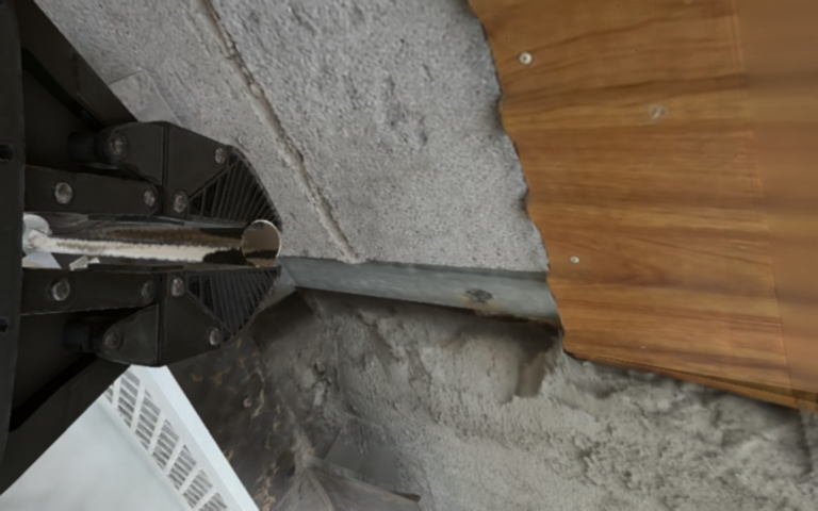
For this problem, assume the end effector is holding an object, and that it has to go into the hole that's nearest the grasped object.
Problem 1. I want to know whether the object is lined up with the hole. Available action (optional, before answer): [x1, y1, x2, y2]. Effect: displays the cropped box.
[10, 190, 120, 300]
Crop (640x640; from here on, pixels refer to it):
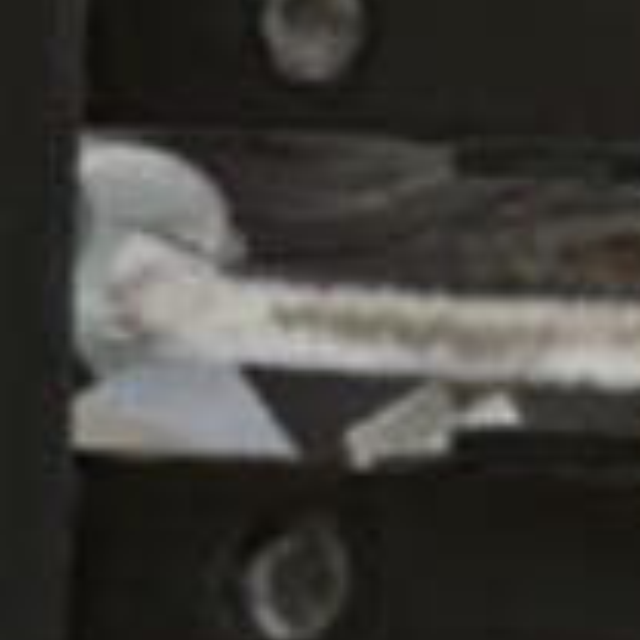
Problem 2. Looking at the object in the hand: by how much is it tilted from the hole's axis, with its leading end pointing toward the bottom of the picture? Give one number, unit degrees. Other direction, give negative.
3
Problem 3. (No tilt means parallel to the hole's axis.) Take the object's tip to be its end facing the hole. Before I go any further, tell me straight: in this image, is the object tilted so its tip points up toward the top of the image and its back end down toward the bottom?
No
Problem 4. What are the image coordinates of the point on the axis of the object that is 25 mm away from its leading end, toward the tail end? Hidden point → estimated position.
[272, 287]
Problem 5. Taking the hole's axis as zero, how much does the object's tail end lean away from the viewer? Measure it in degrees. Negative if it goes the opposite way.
-9
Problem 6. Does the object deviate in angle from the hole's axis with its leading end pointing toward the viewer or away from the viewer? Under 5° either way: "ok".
Away
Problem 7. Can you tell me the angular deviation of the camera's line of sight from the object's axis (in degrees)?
15
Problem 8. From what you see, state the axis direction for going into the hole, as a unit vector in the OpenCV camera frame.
[-0.84, -0.11, 0.52]
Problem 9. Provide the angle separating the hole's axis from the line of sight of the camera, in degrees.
23
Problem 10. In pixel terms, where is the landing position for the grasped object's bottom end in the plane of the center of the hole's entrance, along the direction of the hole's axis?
[182, 283]
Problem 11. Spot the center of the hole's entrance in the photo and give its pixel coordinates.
[126, 241]
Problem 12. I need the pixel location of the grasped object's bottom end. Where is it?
[195, 286]
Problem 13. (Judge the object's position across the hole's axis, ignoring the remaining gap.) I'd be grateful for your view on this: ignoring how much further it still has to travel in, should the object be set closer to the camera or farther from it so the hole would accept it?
closer
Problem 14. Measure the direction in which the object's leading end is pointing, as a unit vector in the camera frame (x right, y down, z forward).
[-0.76, -0.03, 0.65]
